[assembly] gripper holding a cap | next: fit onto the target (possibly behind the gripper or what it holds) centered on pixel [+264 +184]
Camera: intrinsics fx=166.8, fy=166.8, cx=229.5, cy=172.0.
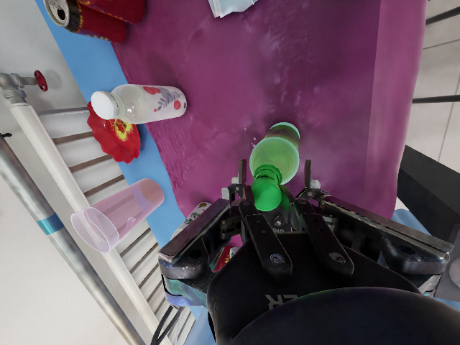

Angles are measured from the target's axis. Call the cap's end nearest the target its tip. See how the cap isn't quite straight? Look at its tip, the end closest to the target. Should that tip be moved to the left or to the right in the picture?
Right
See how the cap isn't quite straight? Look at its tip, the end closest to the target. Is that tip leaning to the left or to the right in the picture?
Left
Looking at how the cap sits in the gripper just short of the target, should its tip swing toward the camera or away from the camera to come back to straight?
Its tip should swing 13° toward the camera.
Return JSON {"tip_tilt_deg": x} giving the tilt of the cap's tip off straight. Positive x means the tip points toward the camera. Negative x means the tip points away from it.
{"tip_tilt_deg": -13}
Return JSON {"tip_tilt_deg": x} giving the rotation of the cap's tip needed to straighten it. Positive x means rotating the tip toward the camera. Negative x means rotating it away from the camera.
{"tip_tilt_deg": 13}
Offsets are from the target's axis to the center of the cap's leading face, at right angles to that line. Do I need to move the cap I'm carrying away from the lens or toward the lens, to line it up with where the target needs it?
I need to move it toward the lens.
